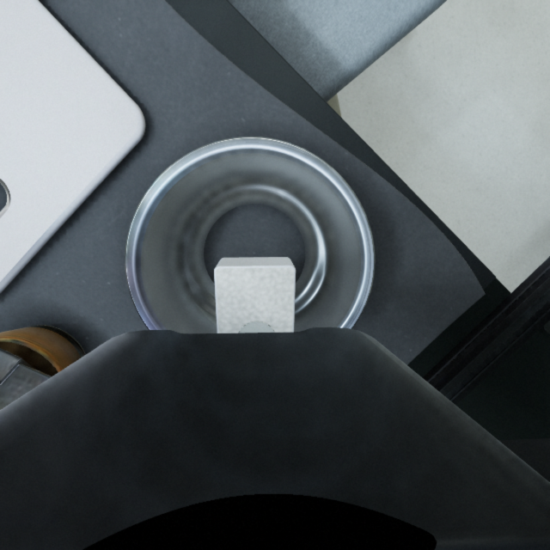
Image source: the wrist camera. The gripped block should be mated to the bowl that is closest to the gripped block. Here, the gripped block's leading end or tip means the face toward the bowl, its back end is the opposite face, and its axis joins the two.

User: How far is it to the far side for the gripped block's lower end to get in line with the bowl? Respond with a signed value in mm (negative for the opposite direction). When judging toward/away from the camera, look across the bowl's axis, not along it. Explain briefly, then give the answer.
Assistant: Leading end at (256, 321), bowl at (254, 272)
Gap along the axis ≈ 1.7 mm
Pushed straight in, it lands at (256, 319)
Its miss has a component of 47.2 px to the far side
Scale that way ≈ 1.78 px/mm
Offset = 47.2 / 1.78 = 26.5 mm
Answer: -26.5
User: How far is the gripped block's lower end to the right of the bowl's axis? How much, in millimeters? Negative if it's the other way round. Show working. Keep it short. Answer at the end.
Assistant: Leading end at (256, 321), bowl at (254, 272)
Gap along the axis ≈ 1.7 mm
Pushed straight in, it lands at (256, 319)
Its miss has a component of 3.7 px right
Scale that way ≈ 1.88 px/mm
Offset = 3.7 / 1.88 = 2.0 mm
Answer: 2.0
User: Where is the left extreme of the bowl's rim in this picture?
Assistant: (136, 268)
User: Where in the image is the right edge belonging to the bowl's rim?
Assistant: (366, 276)
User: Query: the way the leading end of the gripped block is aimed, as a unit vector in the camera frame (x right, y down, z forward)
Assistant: [-0.06, -0.26, 0.97]
